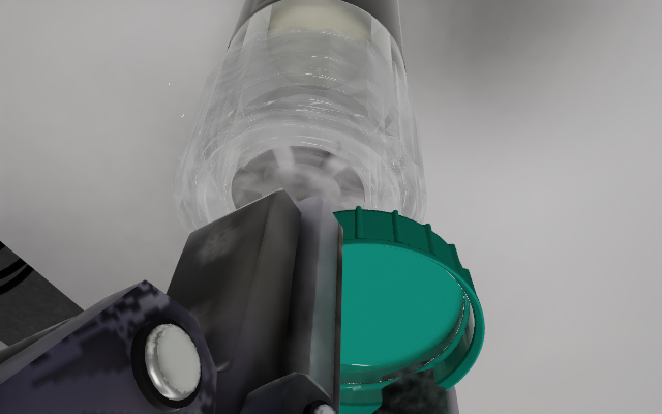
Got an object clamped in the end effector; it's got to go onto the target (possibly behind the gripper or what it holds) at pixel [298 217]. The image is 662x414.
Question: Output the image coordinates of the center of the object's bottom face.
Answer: [359, 292]
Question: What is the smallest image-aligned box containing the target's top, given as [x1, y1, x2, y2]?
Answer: [195, 134, 401, 283]
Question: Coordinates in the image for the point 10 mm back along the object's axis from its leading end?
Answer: [360, 331]
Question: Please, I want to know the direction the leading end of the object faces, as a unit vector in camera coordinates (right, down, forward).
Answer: [0.03, -0.55, 0.84]
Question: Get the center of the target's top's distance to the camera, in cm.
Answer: 10.8 cm
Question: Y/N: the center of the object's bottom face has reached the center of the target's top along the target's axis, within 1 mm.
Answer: no
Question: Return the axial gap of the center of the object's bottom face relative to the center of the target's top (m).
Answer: 0.0089
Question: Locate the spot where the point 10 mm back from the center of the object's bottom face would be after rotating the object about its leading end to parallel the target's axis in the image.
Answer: [359, 338]
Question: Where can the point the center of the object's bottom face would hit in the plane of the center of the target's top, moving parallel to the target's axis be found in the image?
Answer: [359, 255]
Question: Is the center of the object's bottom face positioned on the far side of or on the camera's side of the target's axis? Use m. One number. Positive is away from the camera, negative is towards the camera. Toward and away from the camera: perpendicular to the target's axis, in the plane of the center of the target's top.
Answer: 0.0095
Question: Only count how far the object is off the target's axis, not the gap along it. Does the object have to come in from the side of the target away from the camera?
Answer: Yes
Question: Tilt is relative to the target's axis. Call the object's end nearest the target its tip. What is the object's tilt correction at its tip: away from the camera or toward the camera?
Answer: The tip needs 10° toward the camera.
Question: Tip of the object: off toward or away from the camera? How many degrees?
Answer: Away, 10°
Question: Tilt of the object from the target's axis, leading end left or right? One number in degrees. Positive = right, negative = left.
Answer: 0
